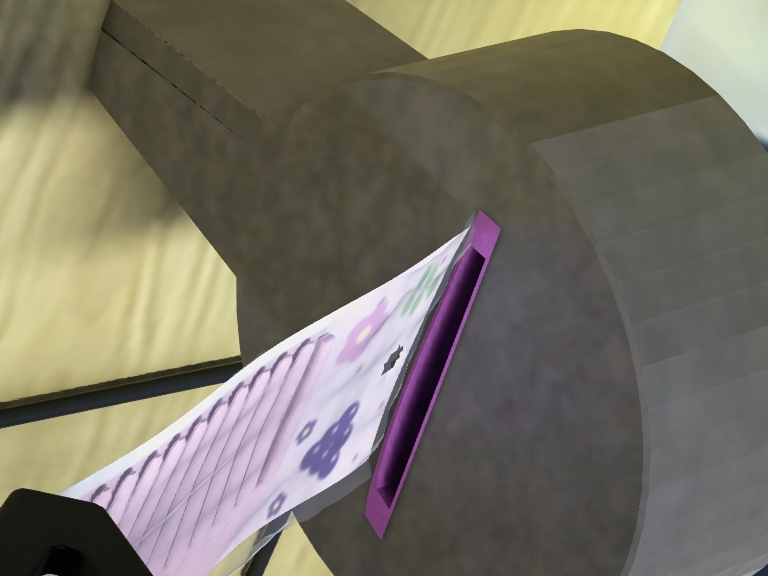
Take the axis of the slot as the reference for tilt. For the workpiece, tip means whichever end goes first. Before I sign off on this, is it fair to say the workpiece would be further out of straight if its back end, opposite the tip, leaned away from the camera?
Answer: No
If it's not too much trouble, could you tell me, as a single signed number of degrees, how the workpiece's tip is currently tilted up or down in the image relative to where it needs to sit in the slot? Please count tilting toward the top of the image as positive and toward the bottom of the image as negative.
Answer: +12°
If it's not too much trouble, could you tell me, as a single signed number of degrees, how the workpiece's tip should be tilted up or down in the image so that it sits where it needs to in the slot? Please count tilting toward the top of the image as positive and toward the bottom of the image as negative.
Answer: -12°
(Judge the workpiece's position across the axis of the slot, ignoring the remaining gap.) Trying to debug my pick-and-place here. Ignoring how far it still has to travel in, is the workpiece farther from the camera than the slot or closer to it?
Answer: Closer
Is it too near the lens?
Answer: Yes
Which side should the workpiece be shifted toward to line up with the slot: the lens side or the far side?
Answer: the far side
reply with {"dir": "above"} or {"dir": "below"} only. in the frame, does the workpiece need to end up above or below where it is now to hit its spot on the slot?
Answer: {"dir": "below"}
